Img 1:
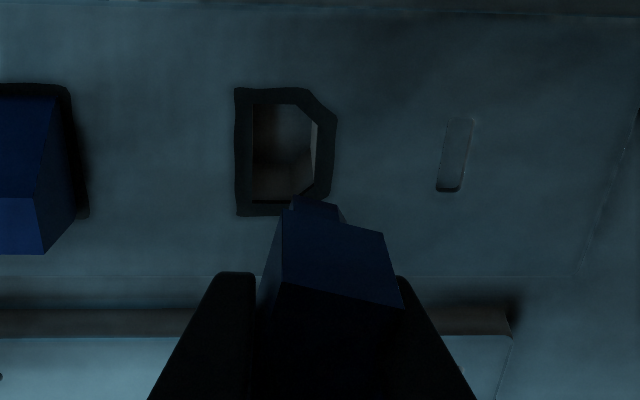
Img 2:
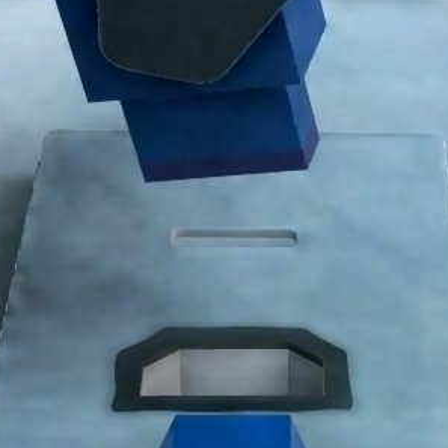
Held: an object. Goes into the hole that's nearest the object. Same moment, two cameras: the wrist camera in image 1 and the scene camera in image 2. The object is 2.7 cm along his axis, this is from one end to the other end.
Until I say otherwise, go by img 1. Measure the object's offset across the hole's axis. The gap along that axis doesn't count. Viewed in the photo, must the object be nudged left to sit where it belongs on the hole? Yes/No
Yes
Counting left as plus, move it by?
2.1 mm
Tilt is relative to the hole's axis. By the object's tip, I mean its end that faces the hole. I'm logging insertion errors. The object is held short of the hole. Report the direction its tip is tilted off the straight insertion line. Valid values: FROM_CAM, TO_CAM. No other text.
FROM_CAM
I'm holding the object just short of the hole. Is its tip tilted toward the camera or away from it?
Away from the camera.
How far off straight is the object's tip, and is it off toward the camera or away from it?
14°, away from the camera
